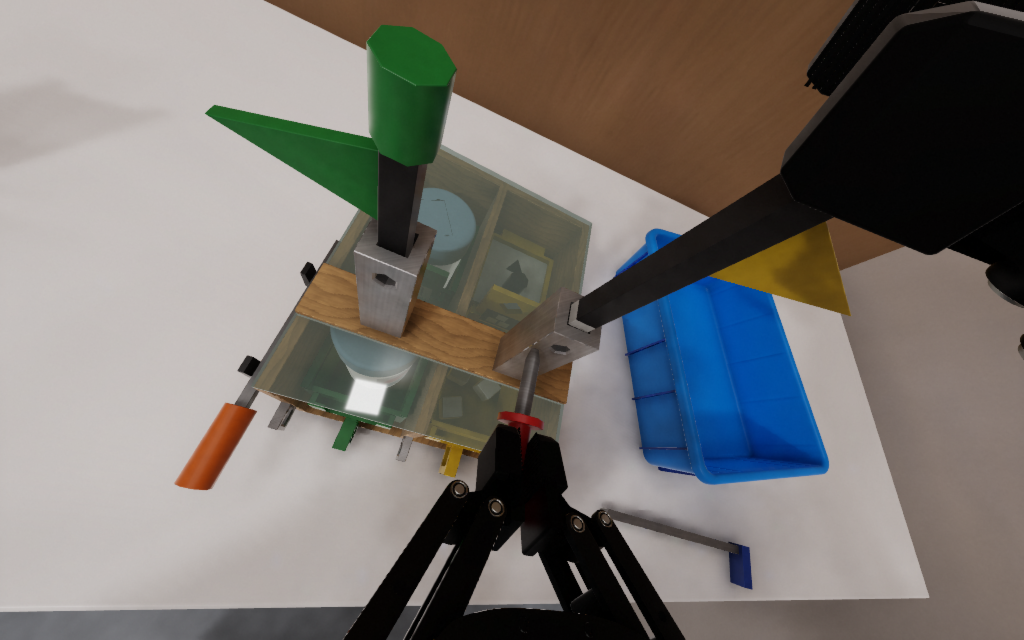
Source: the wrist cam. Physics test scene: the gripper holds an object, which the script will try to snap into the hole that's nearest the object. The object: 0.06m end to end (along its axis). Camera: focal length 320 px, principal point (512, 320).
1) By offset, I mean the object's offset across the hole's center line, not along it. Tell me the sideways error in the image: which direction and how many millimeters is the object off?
Left, 10 mm
